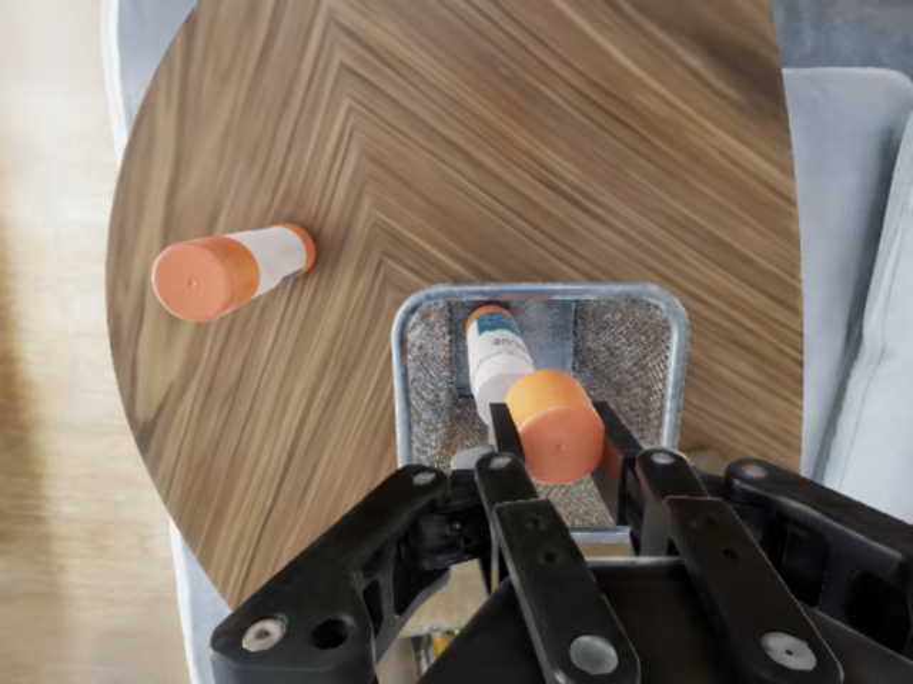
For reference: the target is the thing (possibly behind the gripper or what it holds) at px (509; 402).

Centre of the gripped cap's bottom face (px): x=544, y=407
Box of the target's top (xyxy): [476, 371, 541, 431]
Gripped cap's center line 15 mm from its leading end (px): x=554, y=430
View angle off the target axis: 24°
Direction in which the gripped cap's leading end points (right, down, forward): [-0.03, -0.35, 0.94]
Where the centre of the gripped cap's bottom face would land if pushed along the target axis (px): x=537, y=390
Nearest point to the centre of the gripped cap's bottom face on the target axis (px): x=513, y=419
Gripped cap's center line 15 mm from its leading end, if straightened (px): x=553, y=427
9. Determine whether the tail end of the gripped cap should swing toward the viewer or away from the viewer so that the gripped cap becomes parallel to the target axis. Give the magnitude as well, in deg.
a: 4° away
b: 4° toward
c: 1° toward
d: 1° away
b
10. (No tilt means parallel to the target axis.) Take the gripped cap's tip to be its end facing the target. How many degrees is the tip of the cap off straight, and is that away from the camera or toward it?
4°, toward the camera
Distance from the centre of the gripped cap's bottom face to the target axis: 11.3 mm
